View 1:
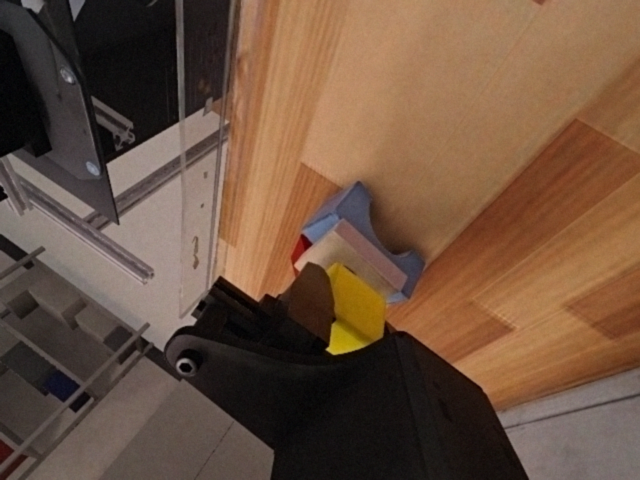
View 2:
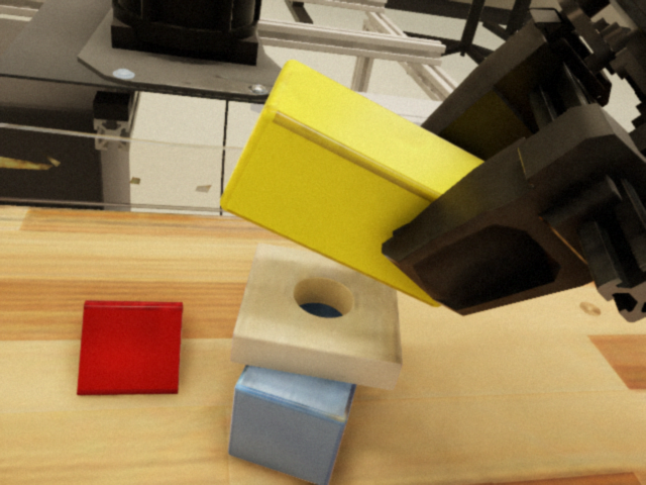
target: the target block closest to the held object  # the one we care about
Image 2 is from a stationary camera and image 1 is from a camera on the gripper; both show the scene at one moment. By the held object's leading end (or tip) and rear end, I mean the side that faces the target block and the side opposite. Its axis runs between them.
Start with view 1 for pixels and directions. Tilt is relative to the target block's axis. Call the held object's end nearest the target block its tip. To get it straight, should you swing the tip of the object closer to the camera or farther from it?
closer
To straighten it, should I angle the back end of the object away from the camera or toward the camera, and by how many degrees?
Away from the camera, 15.2 degrees
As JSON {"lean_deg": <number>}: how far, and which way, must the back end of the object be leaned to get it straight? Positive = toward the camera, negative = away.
{"lean_deg": -15.2}
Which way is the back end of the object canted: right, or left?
It's canted right.
